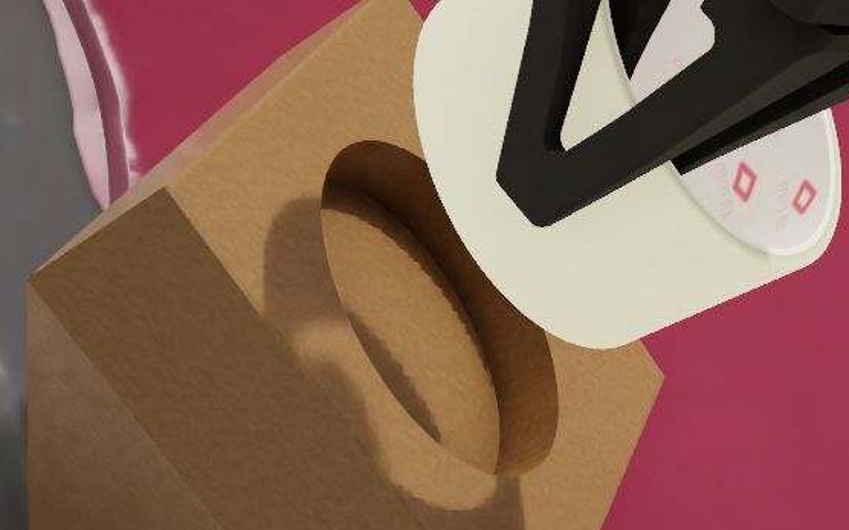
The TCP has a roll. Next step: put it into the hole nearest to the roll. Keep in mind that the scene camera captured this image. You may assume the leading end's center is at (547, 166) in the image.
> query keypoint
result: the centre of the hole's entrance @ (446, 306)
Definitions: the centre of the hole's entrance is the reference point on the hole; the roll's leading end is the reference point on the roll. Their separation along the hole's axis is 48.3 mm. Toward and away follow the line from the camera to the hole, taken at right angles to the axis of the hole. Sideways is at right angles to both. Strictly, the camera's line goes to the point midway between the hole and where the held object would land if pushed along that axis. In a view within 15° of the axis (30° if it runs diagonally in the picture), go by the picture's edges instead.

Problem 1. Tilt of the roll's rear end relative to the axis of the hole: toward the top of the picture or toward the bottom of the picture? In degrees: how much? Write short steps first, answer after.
Leading end at (547, 166)
10 mm back along its center line: (582, 148)
If it were straight, that would be at (584, 144)
The difference has a component of 2.4 px toward the bottom of the picture
At about 4.66 px/mm, that's 2.4 / 4.66 = 0.5 mm
Its rear end leans asin(0.5 / 10) = 3° that way, so its leading end points toward the top of the picture
=> 3° down
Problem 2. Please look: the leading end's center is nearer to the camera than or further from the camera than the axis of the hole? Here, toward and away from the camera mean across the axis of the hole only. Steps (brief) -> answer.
Leading end at (547, 166), hole at (446, 306)
Gap along the axis ≈ 48.3 mm
Pushed straight in, it lands at (381, 265)
Its miss has a component of 36.6 px nearer to the camera
Scale that way ≈ 1.99 px/mm
Offset = 36.6 / 1.99 = 18.4 mm
=> nearer
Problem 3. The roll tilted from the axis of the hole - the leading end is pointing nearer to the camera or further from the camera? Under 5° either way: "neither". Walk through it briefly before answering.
If it were straight, the roll would be seen about 67° from end-on
It's seen about 58° from end-on
Its rear end leans 67 - 58 = 9° nearer to the camera, so its leading end points further from the camera
=> further
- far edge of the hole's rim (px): (514, 264)
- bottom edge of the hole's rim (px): (538, 466)
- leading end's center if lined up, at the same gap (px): (610, 213)
